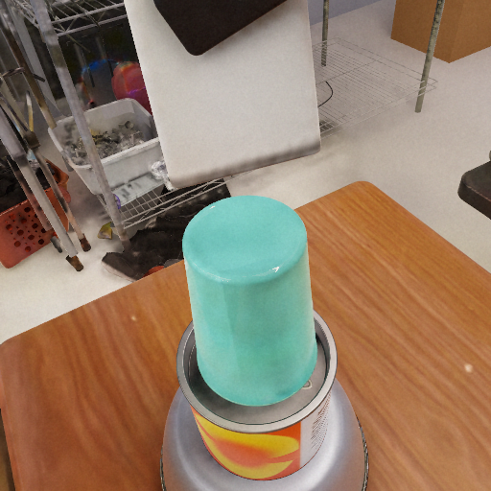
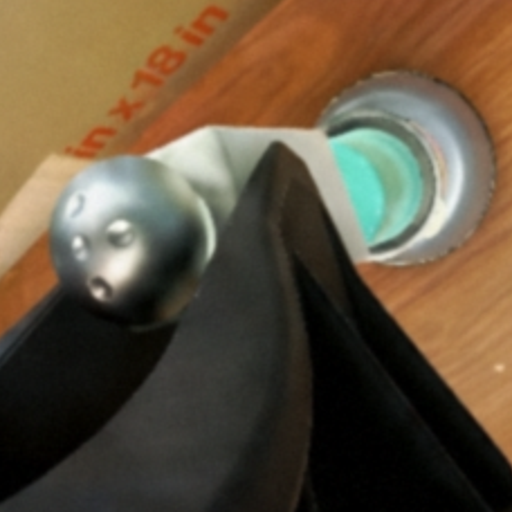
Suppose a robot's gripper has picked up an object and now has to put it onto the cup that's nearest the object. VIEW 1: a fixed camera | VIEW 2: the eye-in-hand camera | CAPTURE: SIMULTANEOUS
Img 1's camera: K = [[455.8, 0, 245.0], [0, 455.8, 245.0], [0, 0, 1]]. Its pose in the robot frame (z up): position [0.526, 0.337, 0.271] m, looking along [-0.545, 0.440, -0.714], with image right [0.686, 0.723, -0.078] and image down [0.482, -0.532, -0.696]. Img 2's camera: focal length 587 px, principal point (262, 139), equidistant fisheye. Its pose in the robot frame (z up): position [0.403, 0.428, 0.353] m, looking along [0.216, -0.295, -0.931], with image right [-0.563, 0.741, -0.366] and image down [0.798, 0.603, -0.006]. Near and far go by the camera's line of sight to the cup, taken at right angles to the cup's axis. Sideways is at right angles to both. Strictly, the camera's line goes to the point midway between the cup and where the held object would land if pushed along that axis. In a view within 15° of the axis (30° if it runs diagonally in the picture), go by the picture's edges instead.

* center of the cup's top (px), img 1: (243, 232)
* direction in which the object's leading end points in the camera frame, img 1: [0.14, 0.68, 0.72]
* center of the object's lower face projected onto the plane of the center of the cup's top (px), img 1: (244, 233)
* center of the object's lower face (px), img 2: (287, 216)
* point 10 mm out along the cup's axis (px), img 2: (315, 205)
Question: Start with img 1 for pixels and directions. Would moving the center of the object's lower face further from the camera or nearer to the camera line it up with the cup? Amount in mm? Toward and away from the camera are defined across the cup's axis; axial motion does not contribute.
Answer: 0.1 mm further
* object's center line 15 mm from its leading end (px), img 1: (222, 75)
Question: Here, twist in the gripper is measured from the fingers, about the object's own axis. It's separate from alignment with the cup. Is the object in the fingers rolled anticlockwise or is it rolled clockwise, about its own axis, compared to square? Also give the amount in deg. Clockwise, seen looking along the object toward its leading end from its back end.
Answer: 1° clockwise
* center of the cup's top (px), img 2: (323, 202)
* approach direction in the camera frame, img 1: [0.08, 0.70, 0.71]
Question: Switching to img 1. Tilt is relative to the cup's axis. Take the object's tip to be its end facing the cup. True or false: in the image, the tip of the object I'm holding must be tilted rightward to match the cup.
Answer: False
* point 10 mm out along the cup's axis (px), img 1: (240, 208)
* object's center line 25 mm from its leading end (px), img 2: (248, 222)
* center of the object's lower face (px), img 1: (233, 132)
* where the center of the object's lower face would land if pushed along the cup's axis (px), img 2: (323, 202)
